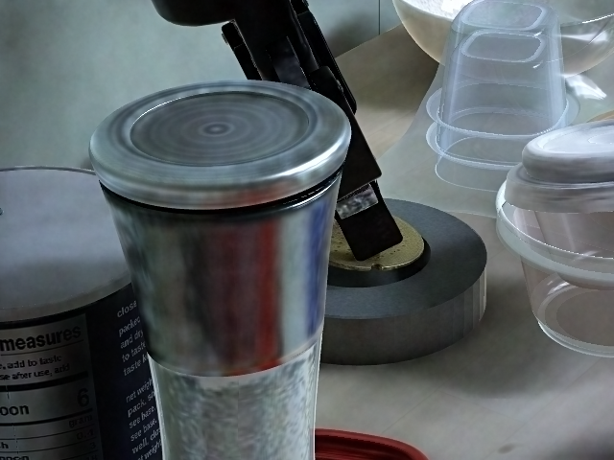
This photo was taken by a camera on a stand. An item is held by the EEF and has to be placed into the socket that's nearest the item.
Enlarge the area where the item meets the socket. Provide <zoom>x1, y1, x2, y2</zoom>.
<zoom>270, 80, 520, 330</zoom>
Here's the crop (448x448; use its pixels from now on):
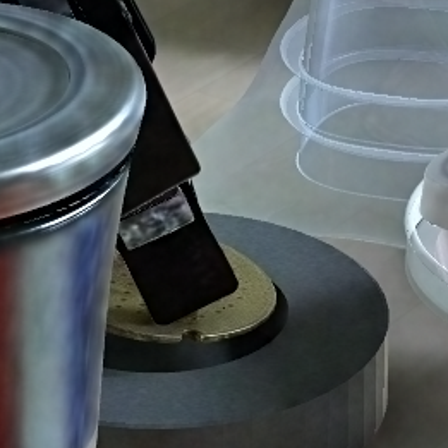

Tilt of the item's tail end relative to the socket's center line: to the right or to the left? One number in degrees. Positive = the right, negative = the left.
10

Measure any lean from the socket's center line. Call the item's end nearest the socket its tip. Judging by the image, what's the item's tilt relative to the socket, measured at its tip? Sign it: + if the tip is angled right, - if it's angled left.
-10°

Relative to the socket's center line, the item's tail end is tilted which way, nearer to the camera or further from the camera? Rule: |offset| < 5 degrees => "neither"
neither

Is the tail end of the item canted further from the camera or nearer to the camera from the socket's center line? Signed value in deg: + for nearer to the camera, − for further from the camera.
-1

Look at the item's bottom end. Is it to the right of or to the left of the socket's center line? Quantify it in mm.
left, 2.2 mm

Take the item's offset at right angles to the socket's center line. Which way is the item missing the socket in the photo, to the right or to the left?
It's missing it to the left.

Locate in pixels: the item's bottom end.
(152, 287)

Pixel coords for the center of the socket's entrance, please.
(162, 310)

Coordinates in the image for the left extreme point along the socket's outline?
(36, 313)

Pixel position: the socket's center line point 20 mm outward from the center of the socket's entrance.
(161, 236)

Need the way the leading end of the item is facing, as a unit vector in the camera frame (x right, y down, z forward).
[-0.14, 0.89, 0.44]

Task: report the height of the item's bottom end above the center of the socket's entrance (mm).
5.6 mm

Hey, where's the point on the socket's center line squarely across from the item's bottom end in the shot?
(162, 290)

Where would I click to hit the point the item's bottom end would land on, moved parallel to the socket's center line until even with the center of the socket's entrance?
(153, 308)
